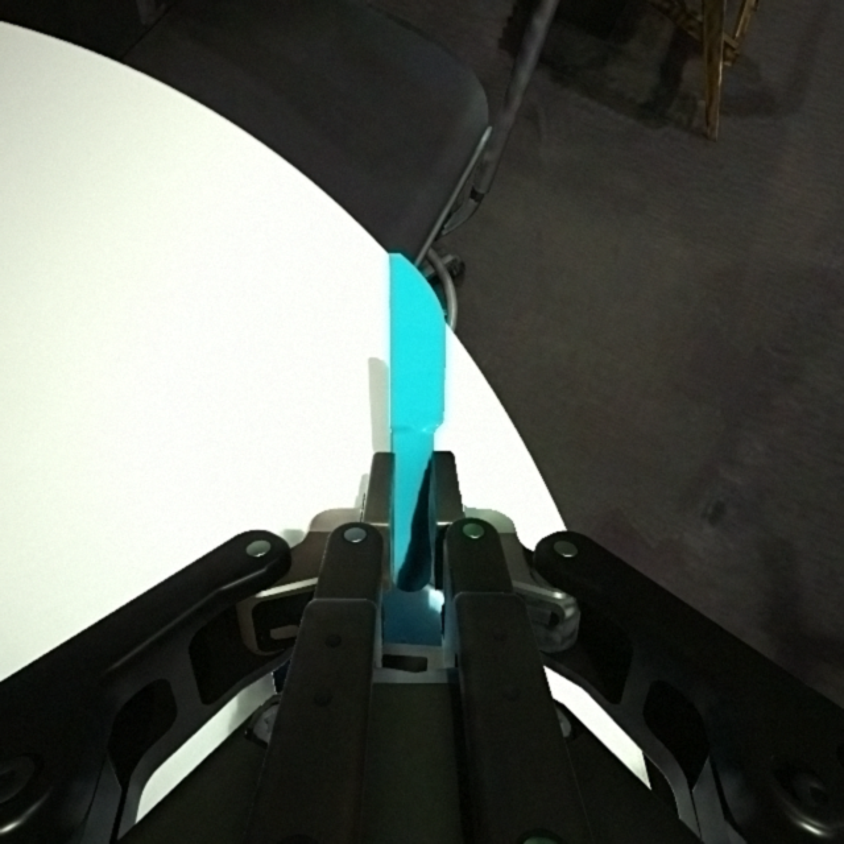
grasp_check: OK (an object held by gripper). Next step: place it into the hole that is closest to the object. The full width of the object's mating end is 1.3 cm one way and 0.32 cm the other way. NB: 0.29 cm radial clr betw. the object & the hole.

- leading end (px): (411, 590)
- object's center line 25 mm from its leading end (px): (411, 520)
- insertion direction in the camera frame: [-0.01, 0.95, 0.33]
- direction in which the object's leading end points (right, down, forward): [-0.01, 0.97, 0.26]
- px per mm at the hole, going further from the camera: 2.4
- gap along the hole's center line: 27.1 mm
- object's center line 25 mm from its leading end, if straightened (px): (411, 523)
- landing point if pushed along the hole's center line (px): (411, 654)

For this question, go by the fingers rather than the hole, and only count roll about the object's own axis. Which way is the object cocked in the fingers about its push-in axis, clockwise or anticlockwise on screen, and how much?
anticlockwise, 6°

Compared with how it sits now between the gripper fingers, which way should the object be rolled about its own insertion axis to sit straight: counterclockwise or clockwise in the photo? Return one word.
clockwise

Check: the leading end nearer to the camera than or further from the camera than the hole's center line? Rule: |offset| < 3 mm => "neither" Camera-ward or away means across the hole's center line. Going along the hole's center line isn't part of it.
further

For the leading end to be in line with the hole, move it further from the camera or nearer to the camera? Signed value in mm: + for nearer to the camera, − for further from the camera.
4.6

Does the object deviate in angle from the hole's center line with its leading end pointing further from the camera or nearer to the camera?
nearer

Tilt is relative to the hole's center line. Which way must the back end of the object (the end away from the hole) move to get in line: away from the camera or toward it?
Toward it

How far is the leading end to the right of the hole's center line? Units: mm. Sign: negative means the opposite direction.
4.0

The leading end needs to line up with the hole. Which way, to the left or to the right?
left

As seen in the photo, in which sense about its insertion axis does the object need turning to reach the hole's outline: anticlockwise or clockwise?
clockwise

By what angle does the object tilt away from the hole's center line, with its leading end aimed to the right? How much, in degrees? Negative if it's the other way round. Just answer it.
0
